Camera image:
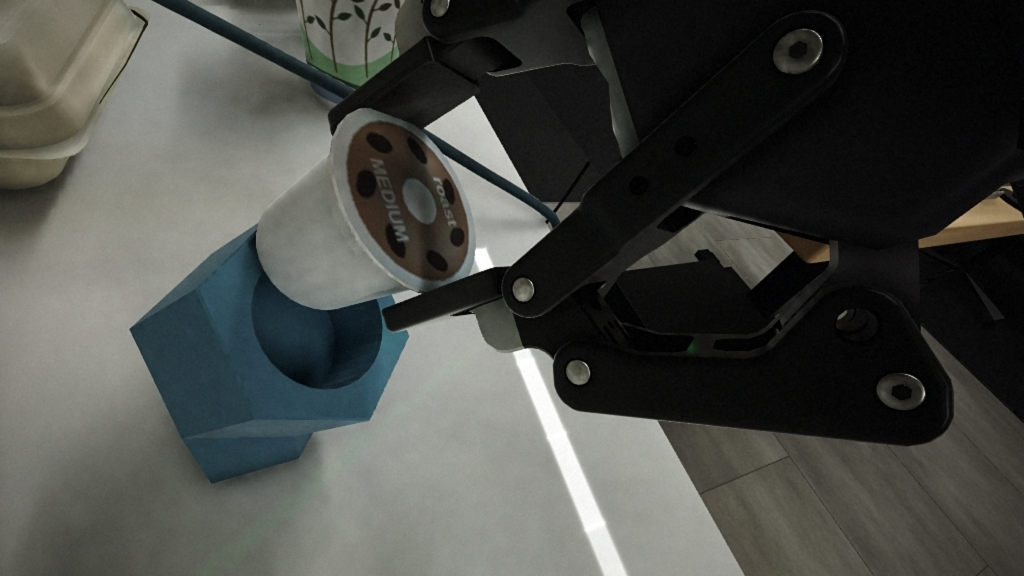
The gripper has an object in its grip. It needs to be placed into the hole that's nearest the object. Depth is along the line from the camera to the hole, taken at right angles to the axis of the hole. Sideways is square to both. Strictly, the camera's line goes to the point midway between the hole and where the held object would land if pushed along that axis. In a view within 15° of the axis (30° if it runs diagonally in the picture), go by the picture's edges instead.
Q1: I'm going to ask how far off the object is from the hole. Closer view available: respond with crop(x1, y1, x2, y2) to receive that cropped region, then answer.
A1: crop(60, 0, 480, 420)
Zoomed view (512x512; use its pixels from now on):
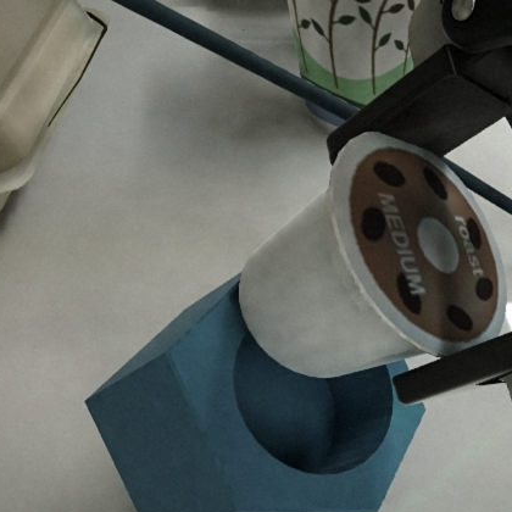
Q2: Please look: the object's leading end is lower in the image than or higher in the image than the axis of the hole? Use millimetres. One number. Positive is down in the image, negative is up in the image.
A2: -19
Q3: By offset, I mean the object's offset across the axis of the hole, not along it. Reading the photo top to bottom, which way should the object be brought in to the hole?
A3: Toward the bottom
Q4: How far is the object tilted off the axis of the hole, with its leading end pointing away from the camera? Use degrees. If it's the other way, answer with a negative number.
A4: -1
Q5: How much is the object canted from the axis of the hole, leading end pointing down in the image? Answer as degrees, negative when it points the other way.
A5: -1
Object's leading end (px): [309, 309]
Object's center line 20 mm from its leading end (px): [361, 283]
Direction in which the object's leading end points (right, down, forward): [-0.83, 0.28, 0.47]
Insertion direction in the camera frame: [-0.83, 0.29, 0.49]
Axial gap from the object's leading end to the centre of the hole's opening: 3 mm
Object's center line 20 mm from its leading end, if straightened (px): [360, 282]
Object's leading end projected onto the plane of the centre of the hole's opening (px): [303, 312]
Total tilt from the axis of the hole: 1°
